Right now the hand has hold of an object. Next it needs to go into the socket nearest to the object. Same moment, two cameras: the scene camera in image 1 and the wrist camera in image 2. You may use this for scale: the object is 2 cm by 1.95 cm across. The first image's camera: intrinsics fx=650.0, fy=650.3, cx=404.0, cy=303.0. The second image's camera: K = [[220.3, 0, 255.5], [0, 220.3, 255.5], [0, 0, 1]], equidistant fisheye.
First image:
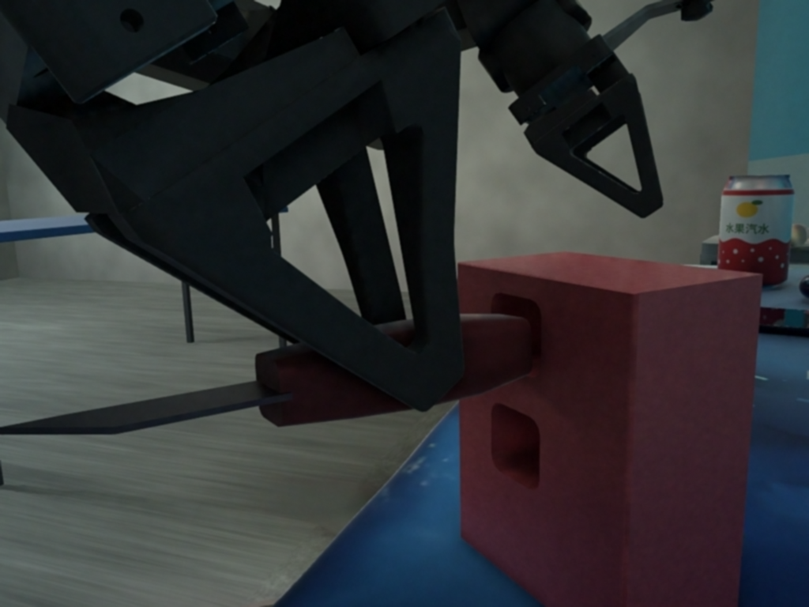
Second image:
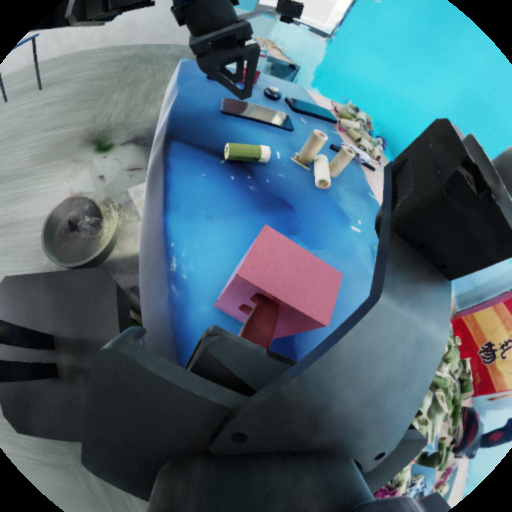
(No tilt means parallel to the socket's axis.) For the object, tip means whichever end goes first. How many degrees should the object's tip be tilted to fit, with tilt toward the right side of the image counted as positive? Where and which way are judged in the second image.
2.8°
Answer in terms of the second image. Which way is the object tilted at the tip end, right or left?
Left
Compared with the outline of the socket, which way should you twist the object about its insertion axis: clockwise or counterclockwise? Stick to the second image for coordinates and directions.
Twist it clockwise.
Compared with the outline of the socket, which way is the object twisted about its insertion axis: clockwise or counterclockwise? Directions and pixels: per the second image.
It's twisted counterclockwise.
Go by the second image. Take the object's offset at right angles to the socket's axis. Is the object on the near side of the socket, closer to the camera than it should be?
No
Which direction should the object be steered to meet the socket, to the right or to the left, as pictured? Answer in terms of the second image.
It should be steered to the left.
